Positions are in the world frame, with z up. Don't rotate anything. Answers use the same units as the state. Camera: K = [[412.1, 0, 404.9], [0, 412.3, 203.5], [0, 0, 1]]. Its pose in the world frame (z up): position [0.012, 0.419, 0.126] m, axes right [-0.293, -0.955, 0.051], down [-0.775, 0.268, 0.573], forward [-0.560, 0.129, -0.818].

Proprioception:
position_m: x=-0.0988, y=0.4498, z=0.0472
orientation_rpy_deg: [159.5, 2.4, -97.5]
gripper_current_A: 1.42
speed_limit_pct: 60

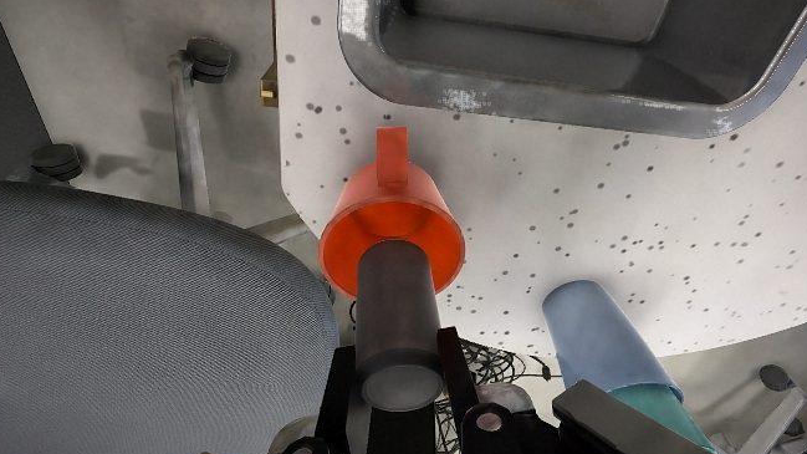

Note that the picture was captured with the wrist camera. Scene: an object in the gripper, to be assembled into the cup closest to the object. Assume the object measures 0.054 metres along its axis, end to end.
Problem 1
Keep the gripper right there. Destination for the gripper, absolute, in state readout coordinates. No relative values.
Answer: x=-0.0988, y=0.4498, z=0.0472
